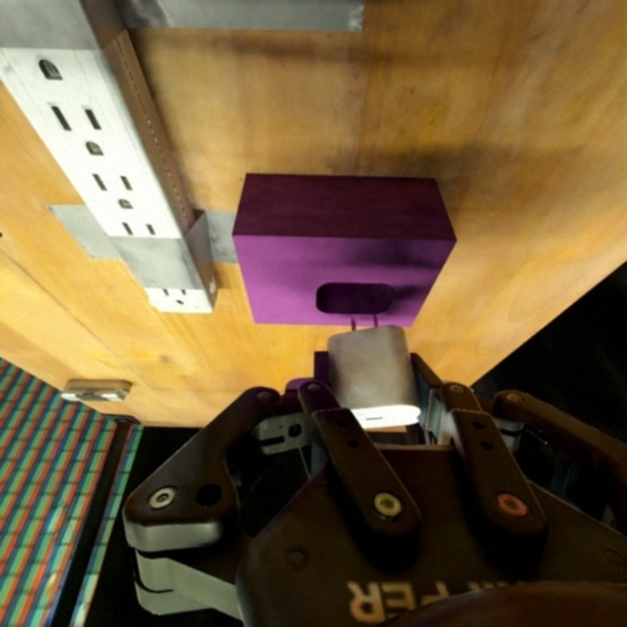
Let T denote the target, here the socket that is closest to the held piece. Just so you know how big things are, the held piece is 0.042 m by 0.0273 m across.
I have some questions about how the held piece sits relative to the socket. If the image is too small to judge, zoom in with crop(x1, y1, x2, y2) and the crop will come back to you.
crop(300, 260, 530, 490)
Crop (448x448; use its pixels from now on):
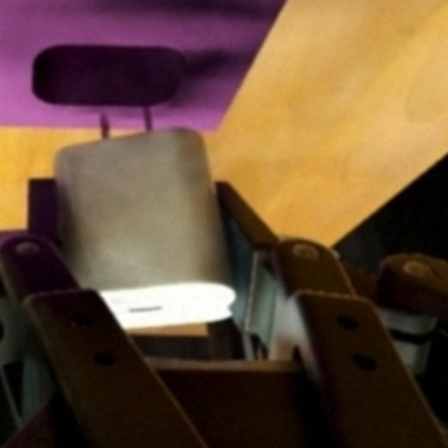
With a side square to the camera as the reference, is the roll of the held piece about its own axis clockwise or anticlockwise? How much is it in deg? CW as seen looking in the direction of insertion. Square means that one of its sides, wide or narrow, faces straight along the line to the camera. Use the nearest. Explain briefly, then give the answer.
Across its leading end, its midline runs from (102, 118) to (149, 109)
Square to the camera, that would run from (101, 116) to (149, 111)
So it's rolled about 8° anticlockwise
So: Anticlockwise, 8 degrees
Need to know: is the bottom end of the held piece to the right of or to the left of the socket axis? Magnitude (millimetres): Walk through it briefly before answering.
Leading end at (125, 113), socket at (106, 77)
Gap along the axis ≈ 12.2 mm
Pushed straight in, it lands at (122, 80)
Its miss has a component of 15.2 px to the right
Scale that way ≈ 3.3 px/mm
Offset = 15.2 / 3.3 = 4.6 mm
So: Right, 4.6 mm
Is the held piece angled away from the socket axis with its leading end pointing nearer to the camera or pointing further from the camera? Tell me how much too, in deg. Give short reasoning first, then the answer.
If it were straight, the held piece would be seen about 57° from end-on
It's seen about 55° from end-on
Its back end leans 57 - 55 = 2° nearer to the camera, so its leading end points further from the camera
So: Further, 2 degrees
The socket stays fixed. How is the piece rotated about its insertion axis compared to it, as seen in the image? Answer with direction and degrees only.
counterclockwise 20 degrees
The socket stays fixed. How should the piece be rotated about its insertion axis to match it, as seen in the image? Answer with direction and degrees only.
clockwise 20 degrees
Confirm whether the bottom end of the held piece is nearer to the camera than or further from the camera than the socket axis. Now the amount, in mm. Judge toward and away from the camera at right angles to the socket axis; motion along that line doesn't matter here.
Further, 2.1 mm
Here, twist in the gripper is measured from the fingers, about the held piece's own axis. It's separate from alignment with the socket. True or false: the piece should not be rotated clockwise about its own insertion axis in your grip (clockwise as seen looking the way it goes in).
False
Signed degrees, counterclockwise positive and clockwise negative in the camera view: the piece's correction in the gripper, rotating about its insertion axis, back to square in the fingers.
-20°
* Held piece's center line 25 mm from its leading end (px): (133, 188)
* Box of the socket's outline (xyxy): [31, 44, 187, 107]
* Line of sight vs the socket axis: 54 degrees
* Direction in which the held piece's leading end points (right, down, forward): [0.02, -0.81, 0.59]
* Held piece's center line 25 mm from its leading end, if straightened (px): (132, 190)
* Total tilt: 2 degrees
